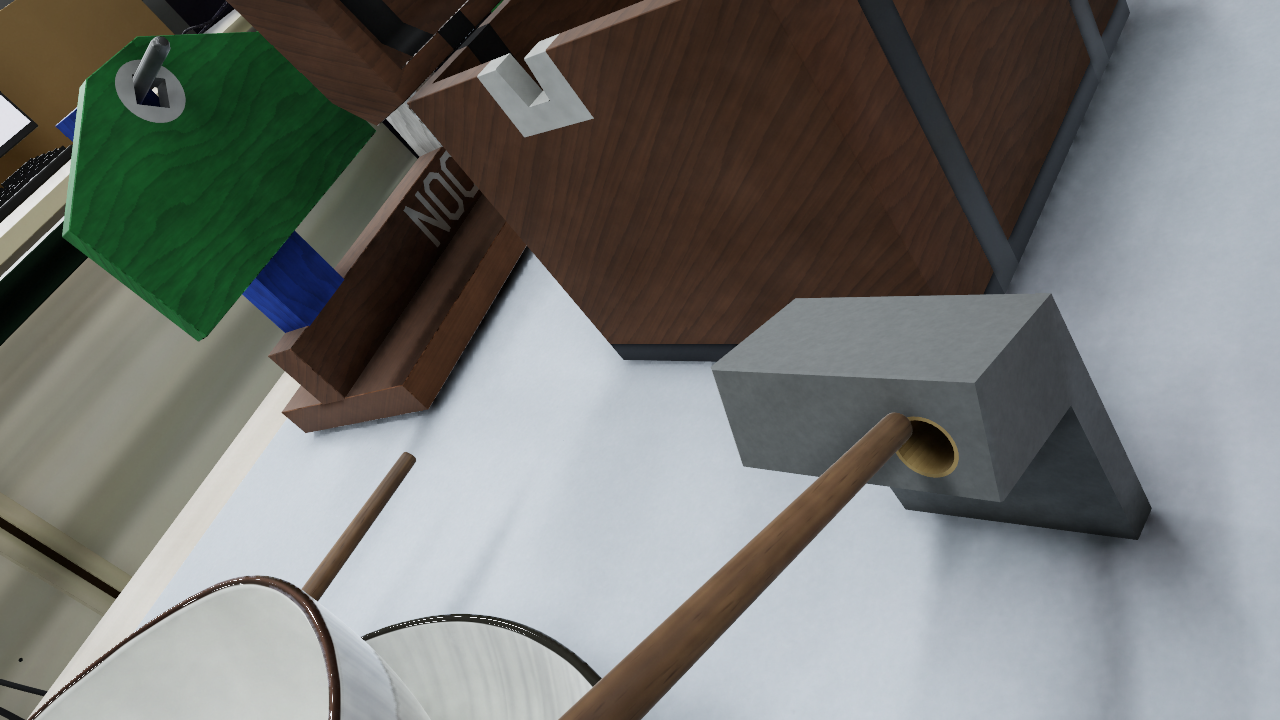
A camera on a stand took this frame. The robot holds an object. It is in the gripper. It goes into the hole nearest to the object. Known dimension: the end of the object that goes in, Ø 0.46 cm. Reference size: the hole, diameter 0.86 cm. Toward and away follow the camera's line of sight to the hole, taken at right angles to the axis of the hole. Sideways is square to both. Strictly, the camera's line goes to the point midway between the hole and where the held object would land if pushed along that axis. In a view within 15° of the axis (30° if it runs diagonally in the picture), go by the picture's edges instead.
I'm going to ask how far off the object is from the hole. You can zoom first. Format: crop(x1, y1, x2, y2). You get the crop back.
crop(790, 330, 1000, 540)
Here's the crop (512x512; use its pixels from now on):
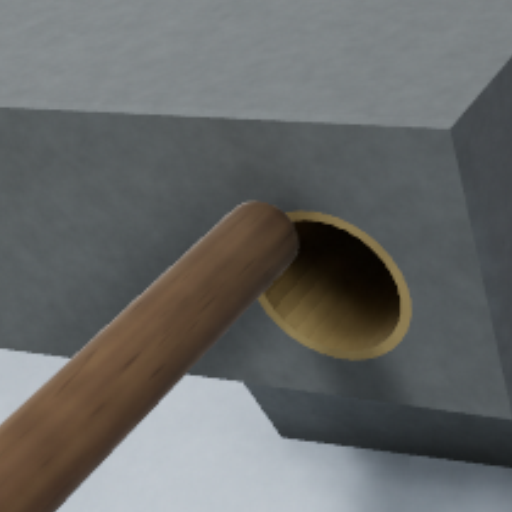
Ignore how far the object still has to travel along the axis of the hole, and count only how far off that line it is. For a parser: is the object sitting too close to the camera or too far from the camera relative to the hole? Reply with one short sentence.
It is too close to the camera.
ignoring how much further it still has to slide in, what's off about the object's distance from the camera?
it's too close
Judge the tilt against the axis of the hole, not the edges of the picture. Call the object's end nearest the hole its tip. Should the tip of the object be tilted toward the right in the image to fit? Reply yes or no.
no
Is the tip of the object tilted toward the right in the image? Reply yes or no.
yes
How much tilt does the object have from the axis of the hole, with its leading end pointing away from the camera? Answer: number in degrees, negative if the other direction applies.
2
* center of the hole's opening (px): (327, 286)
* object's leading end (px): (269, 229)
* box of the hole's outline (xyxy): [256, 220, 400, 351]
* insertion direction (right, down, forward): [0.63, -0.47, 0.62]
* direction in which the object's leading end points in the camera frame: [0.65, -0.43, 0.63]
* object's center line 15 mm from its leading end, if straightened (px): (135, 376)
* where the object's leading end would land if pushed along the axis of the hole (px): (278, 218)
